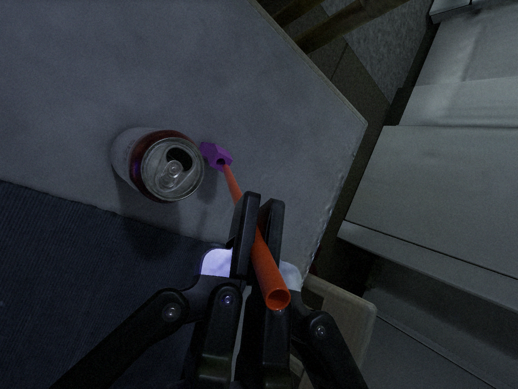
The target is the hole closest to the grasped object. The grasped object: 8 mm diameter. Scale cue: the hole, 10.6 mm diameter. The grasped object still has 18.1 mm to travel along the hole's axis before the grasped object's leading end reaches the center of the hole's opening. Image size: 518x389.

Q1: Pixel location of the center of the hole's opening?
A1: (220, 162)

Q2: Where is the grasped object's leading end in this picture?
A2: (225, 167)

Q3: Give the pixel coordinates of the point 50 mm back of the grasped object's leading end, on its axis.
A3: (229, 176)

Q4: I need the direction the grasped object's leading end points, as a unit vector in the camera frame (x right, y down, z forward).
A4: [-0.19, -0.27, 0.95]

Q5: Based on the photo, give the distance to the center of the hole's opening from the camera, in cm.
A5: 31.5 cm

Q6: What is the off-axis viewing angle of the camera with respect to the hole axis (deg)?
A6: 22 degrees

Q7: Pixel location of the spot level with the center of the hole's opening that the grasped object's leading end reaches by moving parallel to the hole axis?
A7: (223, 161)

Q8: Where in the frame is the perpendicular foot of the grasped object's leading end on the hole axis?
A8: (223, 168)

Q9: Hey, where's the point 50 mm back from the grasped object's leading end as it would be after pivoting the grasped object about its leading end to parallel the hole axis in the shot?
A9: (233, 187)

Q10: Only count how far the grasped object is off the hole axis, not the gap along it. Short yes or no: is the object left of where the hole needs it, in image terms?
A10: No

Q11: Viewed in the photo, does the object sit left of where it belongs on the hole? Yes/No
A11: No

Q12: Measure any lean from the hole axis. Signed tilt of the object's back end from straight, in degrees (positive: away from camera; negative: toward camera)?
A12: -13°

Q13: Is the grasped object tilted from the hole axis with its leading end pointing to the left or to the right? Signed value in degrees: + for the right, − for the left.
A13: 0
